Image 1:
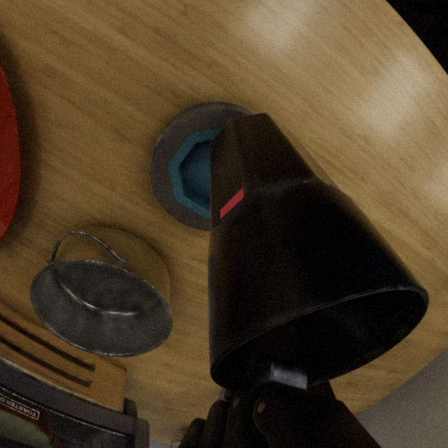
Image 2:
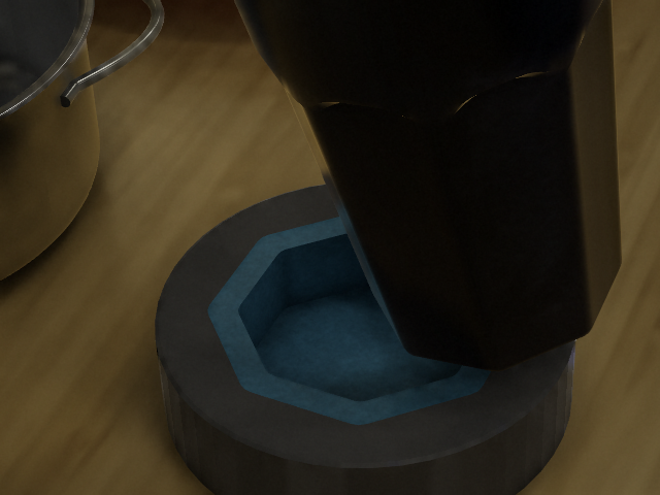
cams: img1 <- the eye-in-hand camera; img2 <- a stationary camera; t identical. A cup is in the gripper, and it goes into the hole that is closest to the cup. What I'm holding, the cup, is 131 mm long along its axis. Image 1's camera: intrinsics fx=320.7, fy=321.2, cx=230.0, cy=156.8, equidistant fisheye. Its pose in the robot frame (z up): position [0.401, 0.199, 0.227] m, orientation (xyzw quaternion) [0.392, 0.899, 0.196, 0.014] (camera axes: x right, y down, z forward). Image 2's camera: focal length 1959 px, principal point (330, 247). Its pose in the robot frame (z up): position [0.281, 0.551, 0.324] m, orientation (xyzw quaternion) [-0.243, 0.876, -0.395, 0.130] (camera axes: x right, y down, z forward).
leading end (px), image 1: (251, 150)
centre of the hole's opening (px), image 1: (218, 175)
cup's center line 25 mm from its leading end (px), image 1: (260, 173)
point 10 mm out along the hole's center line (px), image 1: (219, 181)
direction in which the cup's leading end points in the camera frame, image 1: [-0.15, -0.53, 0.84]
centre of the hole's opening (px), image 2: (365, 310)
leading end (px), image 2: (497, 281)
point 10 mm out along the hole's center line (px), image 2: (363, 277)
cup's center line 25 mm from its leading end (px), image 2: (478, 197)
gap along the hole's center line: 20 mm
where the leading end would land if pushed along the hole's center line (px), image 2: (495, 348)
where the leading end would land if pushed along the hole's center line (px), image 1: (245, 140)
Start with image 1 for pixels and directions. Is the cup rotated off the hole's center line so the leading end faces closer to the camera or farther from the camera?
closer
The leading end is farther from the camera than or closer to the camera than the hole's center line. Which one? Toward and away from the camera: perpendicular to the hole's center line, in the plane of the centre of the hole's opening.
closer
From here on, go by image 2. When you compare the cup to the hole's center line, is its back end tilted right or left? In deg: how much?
10° left
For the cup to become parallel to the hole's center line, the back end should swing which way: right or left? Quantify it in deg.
10° right
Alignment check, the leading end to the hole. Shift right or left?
left
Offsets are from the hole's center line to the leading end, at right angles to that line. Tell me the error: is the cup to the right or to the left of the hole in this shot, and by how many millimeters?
To the right, 29 millimeters
